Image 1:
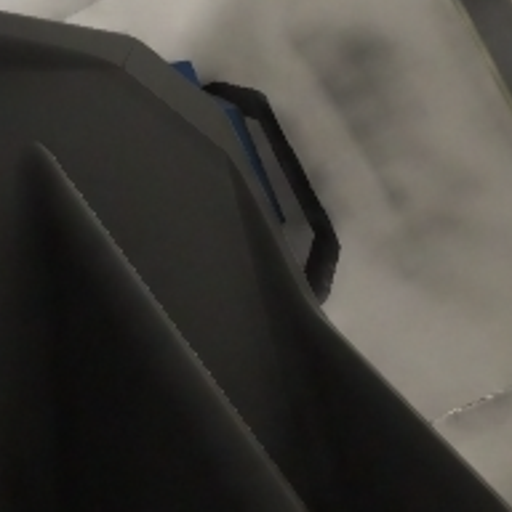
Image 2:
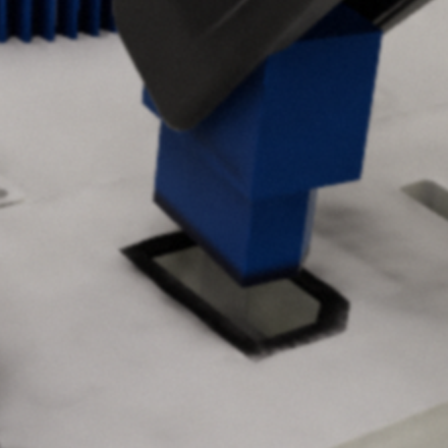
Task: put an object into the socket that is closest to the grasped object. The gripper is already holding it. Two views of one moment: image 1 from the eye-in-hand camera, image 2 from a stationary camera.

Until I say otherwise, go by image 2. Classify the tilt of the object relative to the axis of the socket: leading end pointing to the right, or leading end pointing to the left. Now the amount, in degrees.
left, 2°
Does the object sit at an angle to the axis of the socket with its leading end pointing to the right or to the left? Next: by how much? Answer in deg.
left, 2°
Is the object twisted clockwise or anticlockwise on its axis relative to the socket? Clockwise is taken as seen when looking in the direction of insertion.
clockwise
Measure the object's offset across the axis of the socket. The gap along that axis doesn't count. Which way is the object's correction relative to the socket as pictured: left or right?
Right
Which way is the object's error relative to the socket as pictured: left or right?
Left
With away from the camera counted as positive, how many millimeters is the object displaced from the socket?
2.1 mm
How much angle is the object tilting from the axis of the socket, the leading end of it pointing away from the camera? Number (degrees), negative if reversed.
1
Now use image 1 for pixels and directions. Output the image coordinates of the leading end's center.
(220, 181)
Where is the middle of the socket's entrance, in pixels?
(242, 199)
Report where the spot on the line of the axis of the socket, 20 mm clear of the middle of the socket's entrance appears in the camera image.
(150, 230)
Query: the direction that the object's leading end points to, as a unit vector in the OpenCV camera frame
[0.36, -0.01, 0.93]
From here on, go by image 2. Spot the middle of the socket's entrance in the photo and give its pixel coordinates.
(243, 282)
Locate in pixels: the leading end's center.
(237, 234)
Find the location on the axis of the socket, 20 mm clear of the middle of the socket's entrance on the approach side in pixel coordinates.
(259, 91)
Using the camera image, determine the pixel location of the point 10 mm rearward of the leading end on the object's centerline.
(248, 141)
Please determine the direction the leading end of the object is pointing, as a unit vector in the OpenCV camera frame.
[-0.17, 0.90, 0.40]
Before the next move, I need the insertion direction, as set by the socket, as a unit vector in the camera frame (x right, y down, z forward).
[-0.14, 0.91, 0.40]
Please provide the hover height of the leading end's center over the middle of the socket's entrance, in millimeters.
4.1 mm
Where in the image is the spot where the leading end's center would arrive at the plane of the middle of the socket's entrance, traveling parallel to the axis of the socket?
(234, 271)
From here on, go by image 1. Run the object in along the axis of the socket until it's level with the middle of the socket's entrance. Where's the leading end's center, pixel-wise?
(236, 176)
